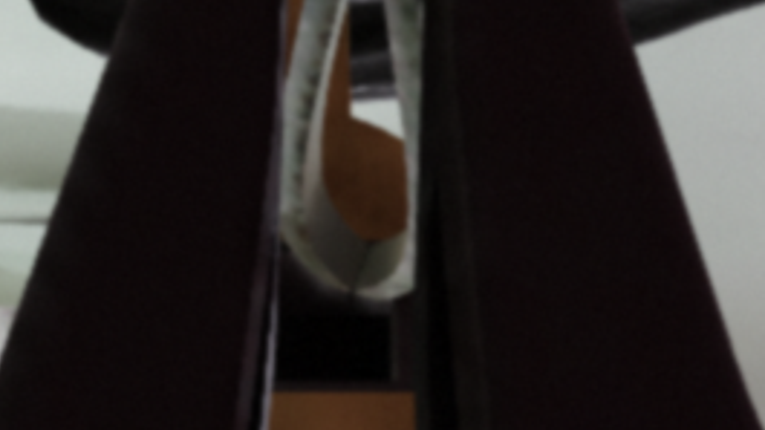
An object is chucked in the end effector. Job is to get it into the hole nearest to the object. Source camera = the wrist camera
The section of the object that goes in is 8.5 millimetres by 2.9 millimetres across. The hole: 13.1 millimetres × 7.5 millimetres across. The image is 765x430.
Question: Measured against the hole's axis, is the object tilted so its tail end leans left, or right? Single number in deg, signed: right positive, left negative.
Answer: 0
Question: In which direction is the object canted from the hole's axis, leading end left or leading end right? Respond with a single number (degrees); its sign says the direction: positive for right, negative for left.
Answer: 0
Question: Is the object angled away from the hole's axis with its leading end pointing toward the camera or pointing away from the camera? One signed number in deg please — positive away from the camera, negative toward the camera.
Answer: -7
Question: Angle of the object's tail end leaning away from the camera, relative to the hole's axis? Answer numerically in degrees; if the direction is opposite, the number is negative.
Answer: +7
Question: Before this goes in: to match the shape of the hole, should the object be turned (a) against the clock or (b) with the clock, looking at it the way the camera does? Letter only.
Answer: a
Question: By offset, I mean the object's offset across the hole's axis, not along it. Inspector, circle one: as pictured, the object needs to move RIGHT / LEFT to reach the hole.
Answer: Left
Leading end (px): (360, 268)
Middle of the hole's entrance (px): (279, 315)
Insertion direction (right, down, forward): [-0.02, 0.36, 0.93]
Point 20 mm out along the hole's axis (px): (272, 194)
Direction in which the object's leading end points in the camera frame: [-0.02, 0.48, 0.88]
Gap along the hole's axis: 7.5 mm
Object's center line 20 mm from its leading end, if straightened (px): (367, 132)
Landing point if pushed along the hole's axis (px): (358, 310)
